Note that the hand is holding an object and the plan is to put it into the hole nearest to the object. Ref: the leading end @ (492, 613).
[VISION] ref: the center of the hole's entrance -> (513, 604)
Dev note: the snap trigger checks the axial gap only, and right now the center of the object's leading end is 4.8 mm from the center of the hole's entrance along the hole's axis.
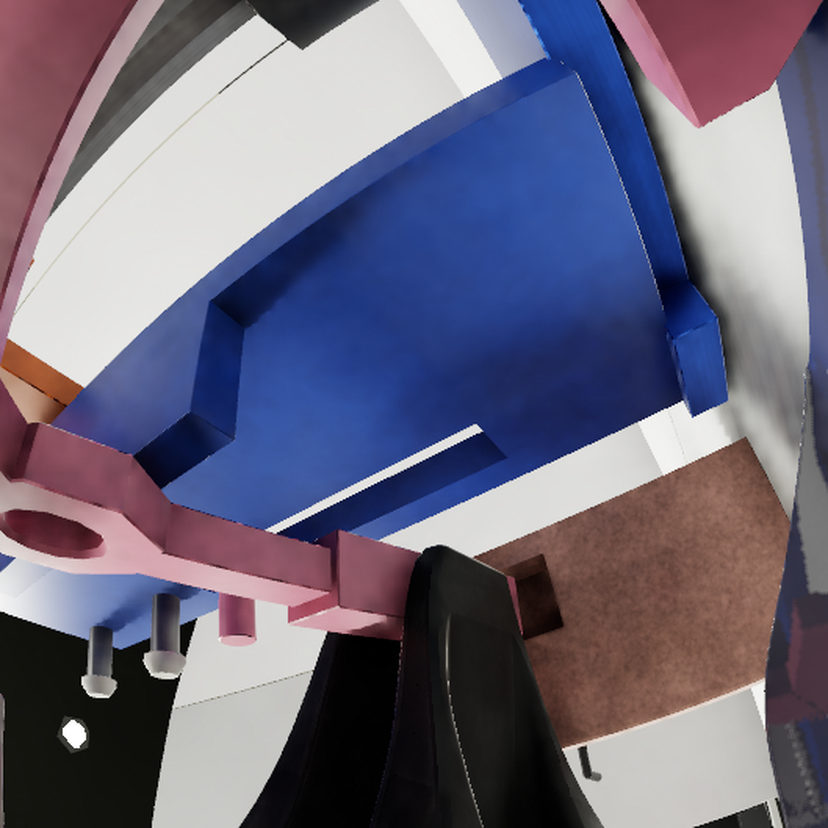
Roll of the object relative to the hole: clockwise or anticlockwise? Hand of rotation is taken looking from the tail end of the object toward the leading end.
clockwise
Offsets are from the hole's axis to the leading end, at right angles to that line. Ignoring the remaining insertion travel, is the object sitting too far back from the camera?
Yes.
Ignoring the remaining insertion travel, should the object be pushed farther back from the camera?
No.
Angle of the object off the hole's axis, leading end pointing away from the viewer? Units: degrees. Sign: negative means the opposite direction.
-9.9
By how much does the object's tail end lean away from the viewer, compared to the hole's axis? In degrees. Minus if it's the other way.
9.9
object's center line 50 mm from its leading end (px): (320, 580)
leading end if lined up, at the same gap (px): (506, 600)
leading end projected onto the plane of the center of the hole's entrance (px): (500, 617)
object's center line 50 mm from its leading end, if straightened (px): (367, 554)
